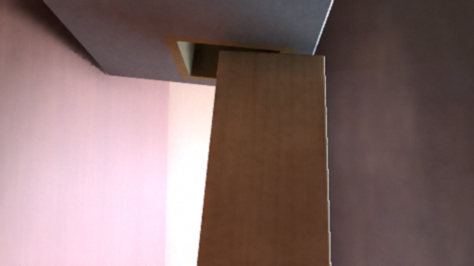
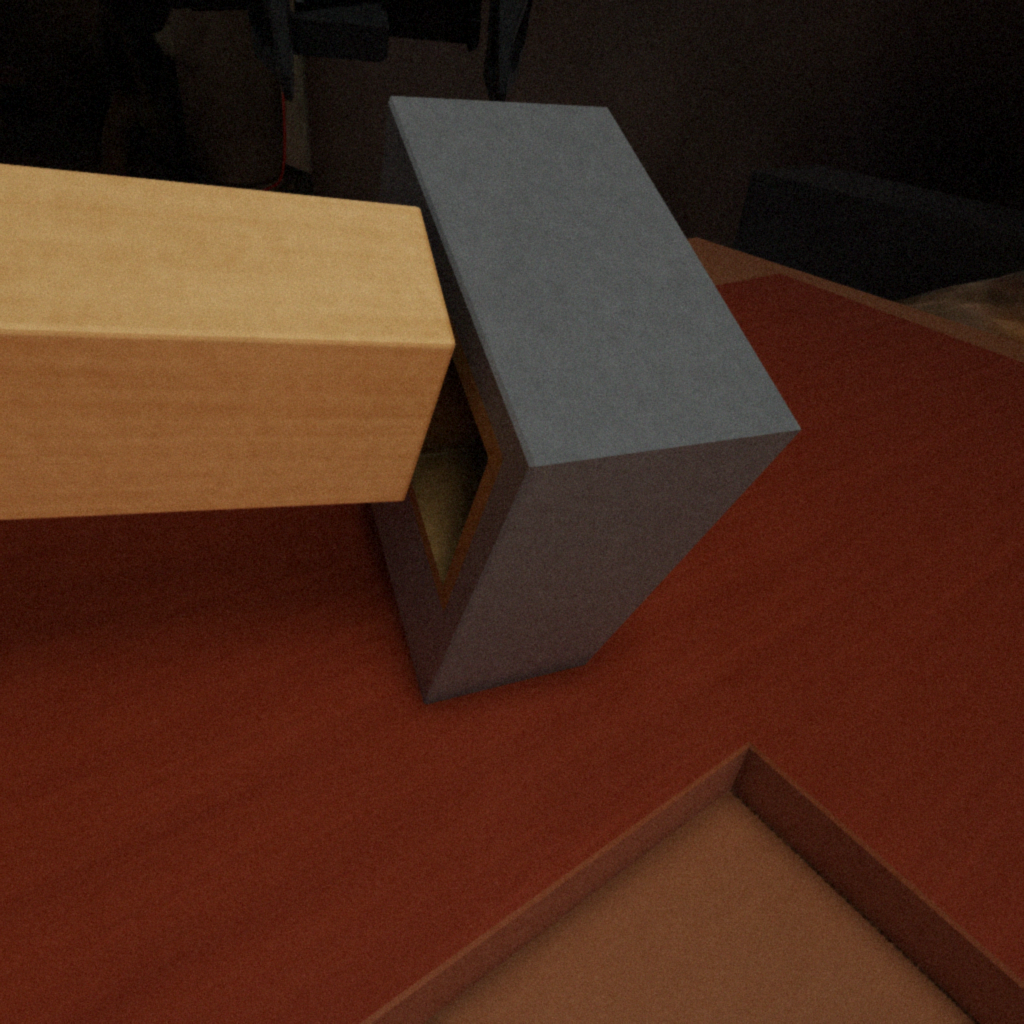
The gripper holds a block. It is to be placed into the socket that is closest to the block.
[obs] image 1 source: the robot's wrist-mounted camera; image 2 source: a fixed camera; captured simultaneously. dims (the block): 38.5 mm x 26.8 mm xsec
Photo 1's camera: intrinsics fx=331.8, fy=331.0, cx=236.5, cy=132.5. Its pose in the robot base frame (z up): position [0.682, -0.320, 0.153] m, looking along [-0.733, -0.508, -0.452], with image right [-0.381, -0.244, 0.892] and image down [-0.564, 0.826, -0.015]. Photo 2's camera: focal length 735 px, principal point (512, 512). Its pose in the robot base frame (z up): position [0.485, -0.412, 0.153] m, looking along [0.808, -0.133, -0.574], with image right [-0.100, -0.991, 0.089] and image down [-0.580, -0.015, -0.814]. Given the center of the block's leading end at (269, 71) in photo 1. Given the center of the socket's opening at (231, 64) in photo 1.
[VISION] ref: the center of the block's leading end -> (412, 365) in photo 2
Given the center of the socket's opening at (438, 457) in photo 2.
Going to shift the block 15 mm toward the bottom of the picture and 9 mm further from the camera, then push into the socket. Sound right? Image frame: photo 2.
Not yet. Tilt the block's tail end 6 deg toward the bottom of the picture, pivoting on its leading end. Then make that move, and push it straight in.
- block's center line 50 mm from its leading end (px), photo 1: (264, 195)
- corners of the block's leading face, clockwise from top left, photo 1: (219, 49), (324, 54), (310, 90), (223, 85)
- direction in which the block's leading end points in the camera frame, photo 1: [0.07, -0.93, 0.36]
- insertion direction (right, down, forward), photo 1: [0.13, -0.95, 0.28]
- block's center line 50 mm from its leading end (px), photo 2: (41, 357)
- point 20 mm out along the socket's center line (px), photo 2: (321, 472)
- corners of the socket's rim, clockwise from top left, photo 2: (433, 305), (488, 458), (442, 586), (404, 456)
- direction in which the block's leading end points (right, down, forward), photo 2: [0.93, -0.05, 0.37]
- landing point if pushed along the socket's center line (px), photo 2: (442, 363)
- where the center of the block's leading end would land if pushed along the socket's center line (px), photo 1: (270, 60)
